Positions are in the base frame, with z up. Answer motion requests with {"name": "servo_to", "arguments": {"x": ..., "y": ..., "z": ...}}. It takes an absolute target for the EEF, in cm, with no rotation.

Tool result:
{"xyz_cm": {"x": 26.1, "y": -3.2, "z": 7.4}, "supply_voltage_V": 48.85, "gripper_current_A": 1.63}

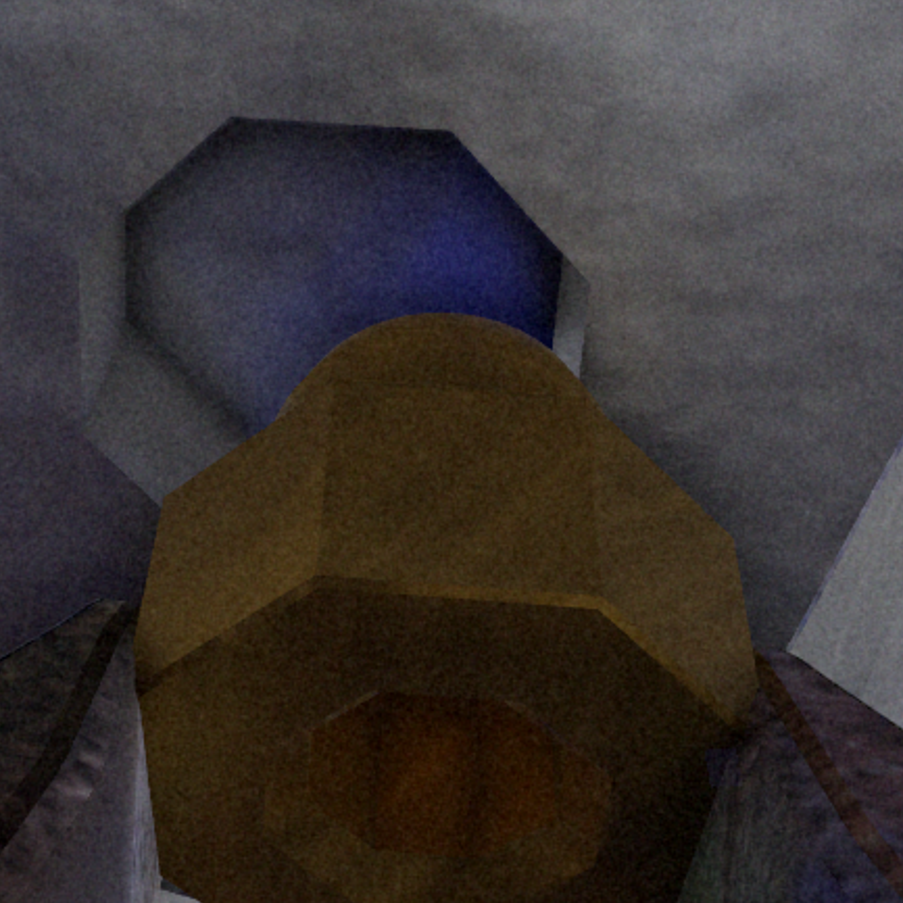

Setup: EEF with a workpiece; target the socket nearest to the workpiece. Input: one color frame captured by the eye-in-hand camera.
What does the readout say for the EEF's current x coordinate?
26.1 cm

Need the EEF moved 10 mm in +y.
{"name": "servo_to", "arguments": {"x": 26.1, "y": -2.2, "z": 7.4}}
